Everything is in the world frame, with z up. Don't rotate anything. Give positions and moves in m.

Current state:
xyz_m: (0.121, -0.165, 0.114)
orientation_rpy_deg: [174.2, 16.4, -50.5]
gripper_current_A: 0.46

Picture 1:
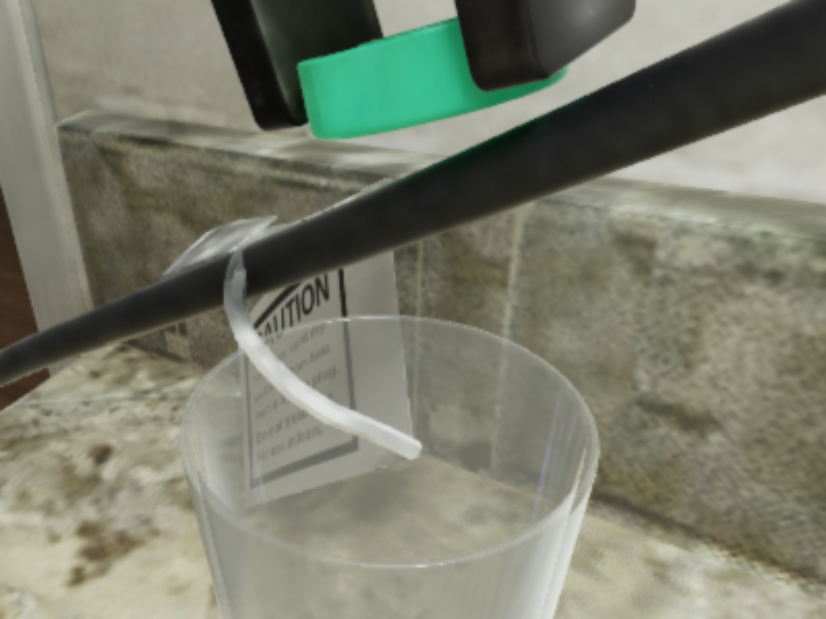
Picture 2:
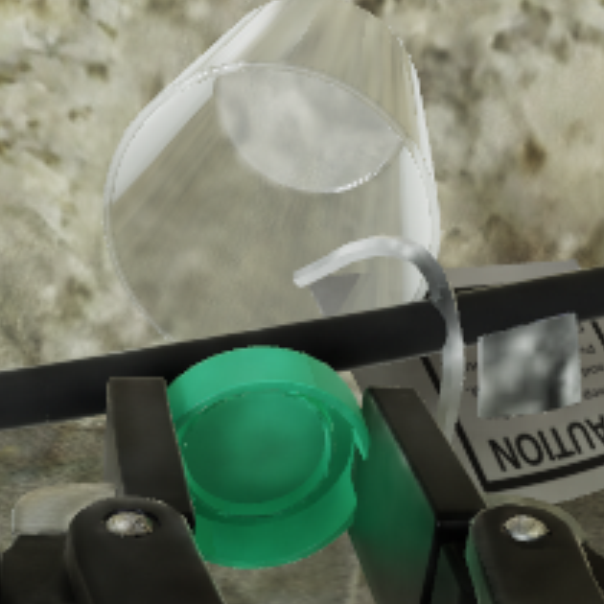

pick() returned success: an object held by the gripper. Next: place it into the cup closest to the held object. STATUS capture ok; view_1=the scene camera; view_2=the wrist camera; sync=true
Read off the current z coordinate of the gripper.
0.114 m
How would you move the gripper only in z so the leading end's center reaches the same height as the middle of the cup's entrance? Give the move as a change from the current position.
(0.000, 0.000, -0.035)
